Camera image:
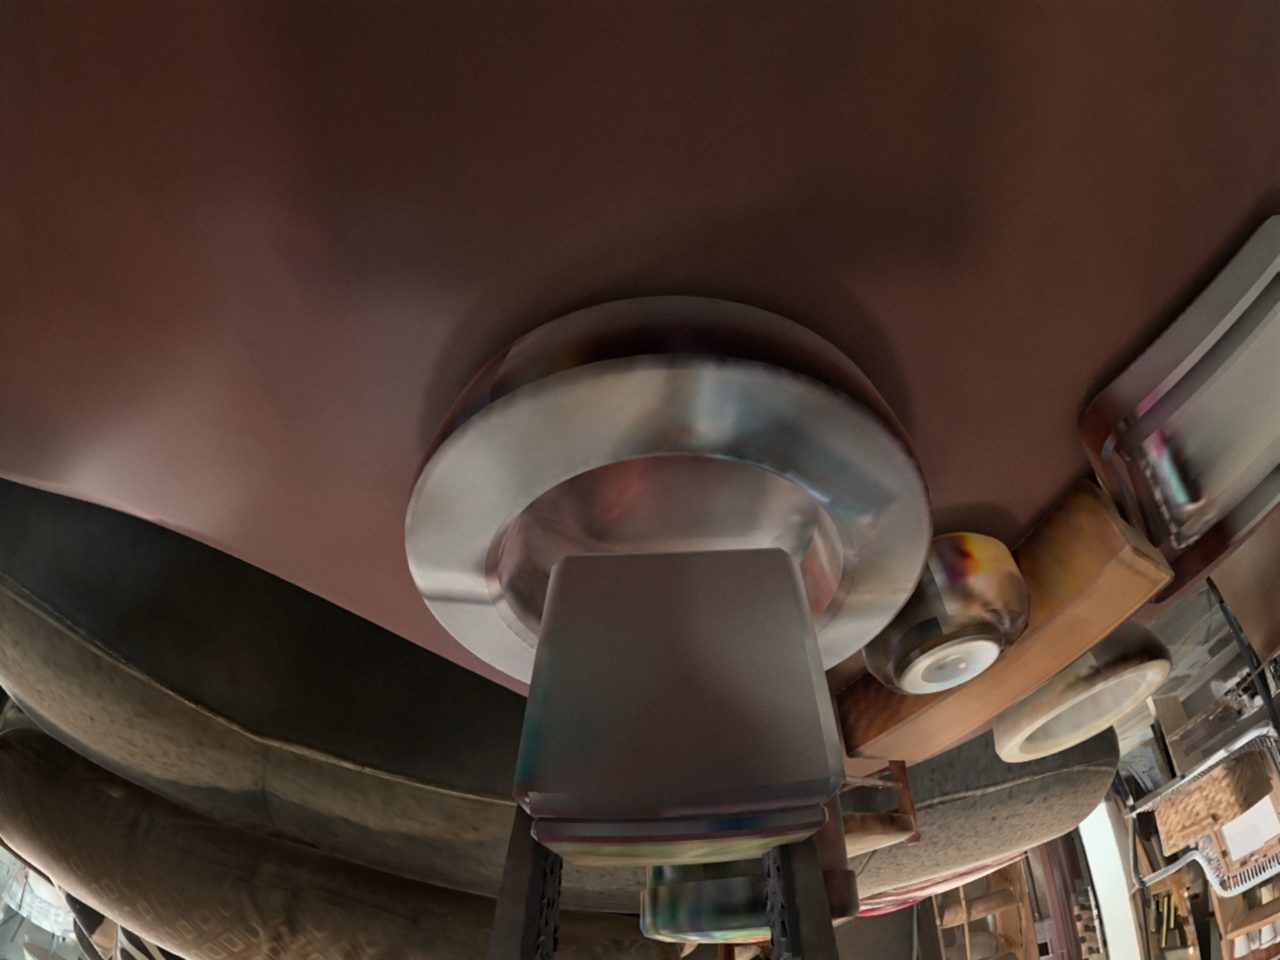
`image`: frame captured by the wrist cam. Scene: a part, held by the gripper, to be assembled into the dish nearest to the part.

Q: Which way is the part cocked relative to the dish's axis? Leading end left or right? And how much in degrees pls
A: left, 1 degree
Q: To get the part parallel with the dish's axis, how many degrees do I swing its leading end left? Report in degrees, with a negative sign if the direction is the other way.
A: -1
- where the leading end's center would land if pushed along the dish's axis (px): [670, 582]
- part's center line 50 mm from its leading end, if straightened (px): [676, 797]
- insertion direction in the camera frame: [0.01, -0.66, 0.75]
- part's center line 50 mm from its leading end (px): [681, 801]
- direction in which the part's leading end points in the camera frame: [-0.02, -0.72, 0.70]
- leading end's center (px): [671, 616]
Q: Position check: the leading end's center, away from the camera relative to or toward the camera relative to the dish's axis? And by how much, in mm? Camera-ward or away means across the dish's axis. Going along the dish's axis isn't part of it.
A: toward, 8.1 mm
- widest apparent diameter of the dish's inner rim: 367 px
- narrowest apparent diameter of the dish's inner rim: 229 px
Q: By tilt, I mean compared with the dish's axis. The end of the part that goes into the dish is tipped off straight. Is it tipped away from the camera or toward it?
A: toward
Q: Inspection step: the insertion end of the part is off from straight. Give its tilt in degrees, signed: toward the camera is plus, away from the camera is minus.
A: 5°
